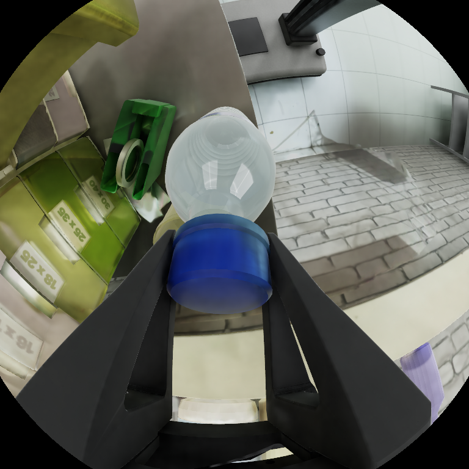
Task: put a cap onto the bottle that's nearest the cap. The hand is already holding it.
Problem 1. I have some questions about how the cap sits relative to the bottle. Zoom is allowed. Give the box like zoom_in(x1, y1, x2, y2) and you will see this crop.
zoom_in(110, 130, 320, 340)
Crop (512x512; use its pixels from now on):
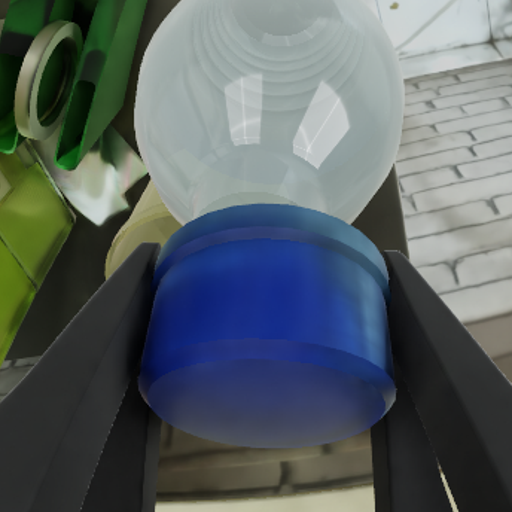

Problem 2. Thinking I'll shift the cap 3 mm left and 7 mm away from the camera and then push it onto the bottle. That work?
No. Tilt the cap's back end 8 degrees towards the camera, pivoting on its leading end. Then make that move, and slide it straight on.
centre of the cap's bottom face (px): (271, 289)
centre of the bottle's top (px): (255, 249)
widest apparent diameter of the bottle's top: 137 px
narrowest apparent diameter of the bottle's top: 104 px
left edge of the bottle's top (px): (187, 244)
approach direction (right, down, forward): [-0.02, -0.65, 0.76]
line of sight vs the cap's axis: 53 degrees
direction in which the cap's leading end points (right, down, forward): [-0.01, -0.75, 0.66]
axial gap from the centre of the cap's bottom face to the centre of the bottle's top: 17 mm
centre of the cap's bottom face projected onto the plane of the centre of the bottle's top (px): (274, 221)
